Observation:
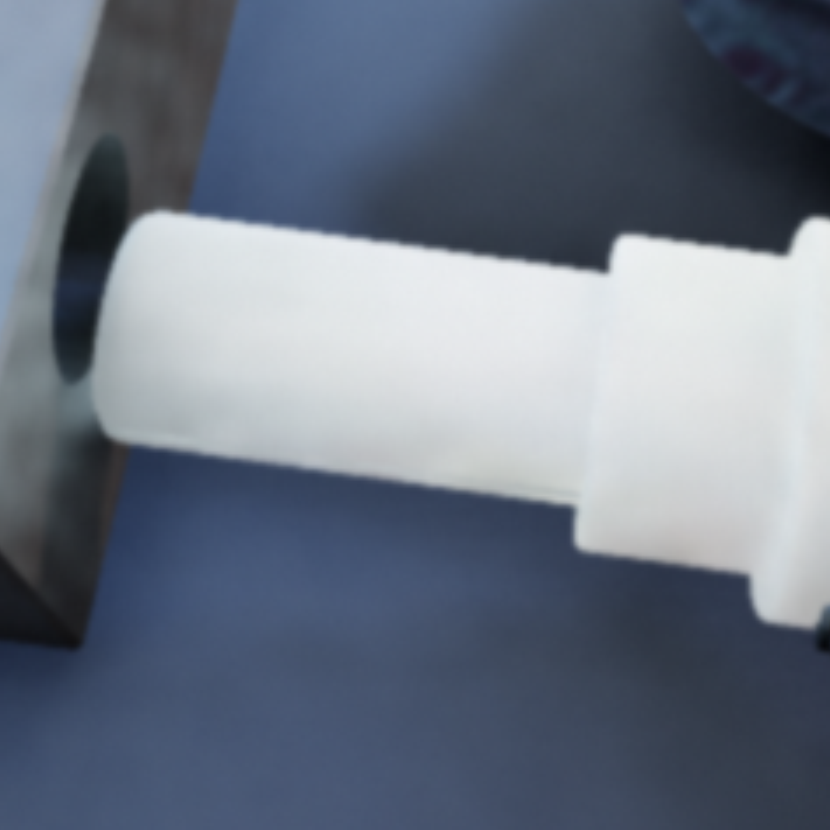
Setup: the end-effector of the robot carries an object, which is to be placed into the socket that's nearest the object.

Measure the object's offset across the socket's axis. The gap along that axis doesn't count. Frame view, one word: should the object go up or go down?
up
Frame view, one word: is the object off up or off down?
down
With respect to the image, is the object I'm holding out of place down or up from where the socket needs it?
down
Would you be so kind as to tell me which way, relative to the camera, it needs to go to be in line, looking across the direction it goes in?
Toward the camera
